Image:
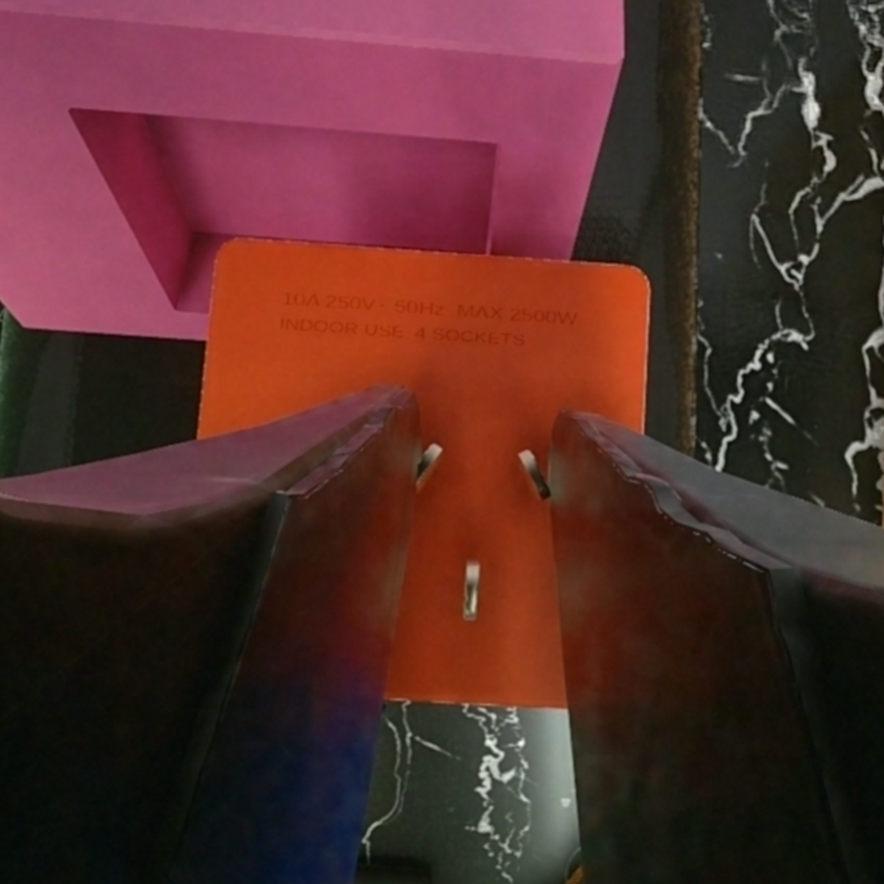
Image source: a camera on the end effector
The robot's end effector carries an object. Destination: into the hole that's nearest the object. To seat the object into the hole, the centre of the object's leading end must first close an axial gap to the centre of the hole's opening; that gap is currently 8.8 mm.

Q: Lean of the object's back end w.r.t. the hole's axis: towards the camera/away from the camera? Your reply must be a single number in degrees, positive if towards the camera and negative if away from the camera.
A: -17
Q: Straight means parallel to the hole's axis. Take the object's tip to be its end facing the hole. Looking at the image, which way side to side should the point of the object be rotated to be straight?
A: Right
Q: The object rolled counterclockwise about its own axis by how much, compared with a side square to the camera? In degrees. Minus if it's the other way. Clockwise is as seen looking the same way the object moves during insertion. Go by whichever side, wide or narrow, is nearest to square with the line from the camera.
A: 3
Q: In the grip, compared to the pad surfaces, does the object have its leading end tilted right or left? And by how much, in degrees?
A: 1° right
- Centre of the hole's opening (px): (311, 241)
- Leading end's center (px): (441, 297)
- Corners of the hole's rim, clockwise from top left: (65, 106), (502, 143), (480, 333), (175, 311)
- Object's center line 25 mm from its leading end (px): (431, 444)
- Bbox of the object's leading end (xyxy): [220, 234, 647, 340]
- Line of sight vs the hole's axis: 58°
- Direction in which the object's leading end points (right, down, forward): [0.06, -0.99, 0.11]
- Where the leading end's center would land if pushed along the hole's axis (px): (445, 253)
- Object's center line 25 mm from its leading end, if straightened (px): (430, 435)
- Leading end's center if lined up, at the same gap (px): (304, 285)
